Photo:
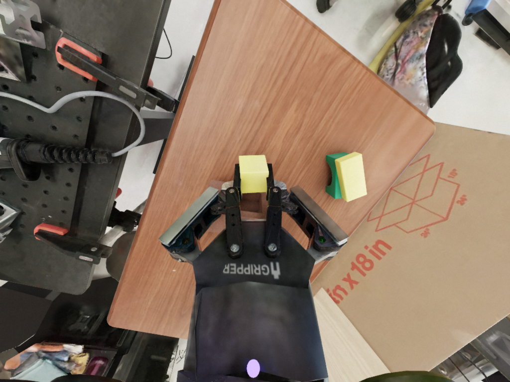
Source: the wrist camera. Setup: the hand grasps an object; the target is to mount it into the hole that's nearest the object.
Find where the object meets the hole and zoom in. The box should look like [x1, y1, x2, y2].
[200, 140, 300, 240]
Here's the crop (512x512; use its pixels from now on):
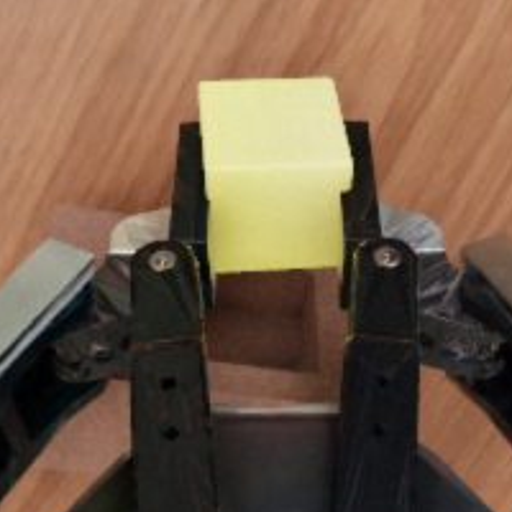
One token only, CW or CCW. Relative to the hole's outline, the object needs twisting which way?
CW
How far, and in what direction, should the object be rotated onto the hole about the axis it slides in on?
5 degrees clockwise
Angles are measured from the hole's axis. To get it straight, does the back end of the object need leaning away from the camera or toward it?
Away from the camera
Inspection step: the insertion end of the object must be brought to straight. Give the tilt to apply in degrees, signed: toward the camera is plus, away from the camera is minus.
4°
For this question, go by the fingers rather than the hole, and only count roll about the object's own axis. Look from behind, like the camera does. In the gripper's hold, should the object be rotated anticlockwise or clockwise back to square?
It should be rotated clockwise by 5 degrees.
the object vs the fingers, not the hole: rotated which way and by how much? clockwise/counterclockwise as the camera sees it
counterclockwise, 5°
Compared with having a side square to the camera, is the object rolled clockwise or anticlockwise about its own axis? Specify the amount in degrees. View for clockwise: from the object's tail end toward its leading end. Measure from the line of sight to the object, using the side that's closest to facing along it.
Anticlockwise, 6°
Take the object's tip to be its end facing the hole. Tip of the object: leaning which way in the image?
Right
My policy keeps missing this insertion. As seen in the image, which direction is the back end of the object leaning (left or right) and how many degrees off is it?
Left, 11 degrees
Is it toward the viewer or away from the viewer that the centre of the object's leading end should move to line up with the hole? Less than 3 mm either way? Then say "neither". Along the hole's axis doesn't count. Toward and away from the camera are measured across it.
Toward
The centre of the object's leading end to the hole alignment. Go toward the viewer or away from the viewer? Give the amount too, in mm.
Toward, 6.9 mm
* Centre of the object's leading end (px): (271, 224)
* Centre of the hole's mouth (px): (251, 312)
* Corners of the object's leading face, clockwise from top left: (204, 183), (326, 178), (345, 268), (210, 275)
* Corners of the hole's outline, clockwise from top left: (189, 254), (313, 273), (320, 375), (180, 357)
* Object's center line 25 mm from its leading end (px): (274, 135)
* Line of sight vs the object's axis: 46°
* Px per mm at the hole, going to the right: 4.3
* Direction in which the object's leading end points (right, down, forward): [-0.03, 0.69, 0.72]
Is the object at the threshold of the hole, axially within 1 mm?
No
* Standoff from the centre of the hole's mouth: 22.4 mm
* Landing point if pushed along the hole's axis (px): (251, 291)
